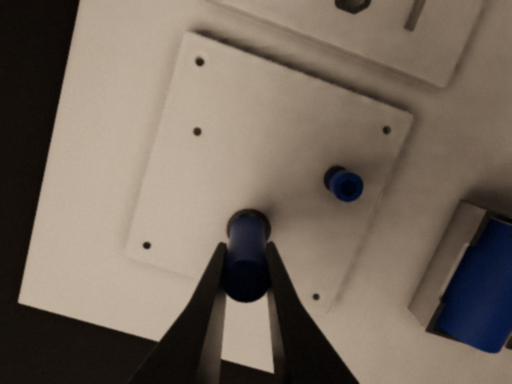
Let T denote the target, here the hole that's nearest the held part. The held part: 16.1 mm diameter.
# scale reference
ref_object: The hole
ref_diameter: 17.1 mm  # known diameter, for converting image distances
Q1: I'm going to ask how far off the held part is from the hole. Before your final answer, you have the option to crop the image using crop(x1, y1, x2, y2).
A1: crop(200, 210, 300, 310)
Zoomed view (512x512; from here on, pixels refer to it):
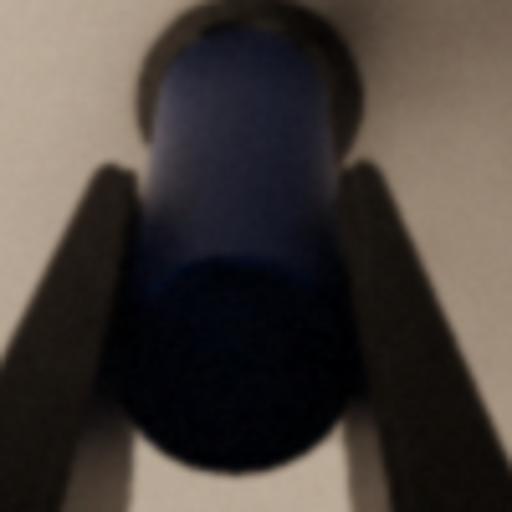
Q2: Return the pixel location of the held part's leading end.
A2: (243, 106)
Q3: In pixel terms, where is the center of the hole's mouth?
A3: (249, 102)
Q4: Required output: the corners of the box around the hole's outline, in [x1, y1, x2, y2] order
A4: [160, 17, 338, 186]
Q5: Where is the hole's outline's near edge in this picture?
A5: (250, 16)
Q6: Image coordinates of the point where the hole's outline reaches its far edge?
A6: (249, 187)
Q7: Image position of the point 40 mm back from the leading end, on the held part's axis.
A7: (237, 302)
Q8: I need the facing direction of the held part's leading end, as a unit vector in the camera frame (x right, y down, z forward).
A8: [-0.01, -0.23, 0.97]
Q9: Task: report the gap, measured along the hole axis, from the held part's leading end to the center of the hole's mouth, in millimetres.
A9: 1.3 mm
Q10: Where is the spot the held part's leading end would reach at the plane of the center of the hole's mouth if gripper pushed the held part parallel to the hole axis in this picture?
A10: (243, 102)
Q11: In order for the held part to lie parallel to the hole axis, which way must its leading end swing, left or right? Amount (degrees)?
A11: 0 degrees
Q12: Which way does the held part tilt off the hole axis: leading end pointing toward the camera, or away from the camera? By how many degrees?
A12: Toward, 1 degree
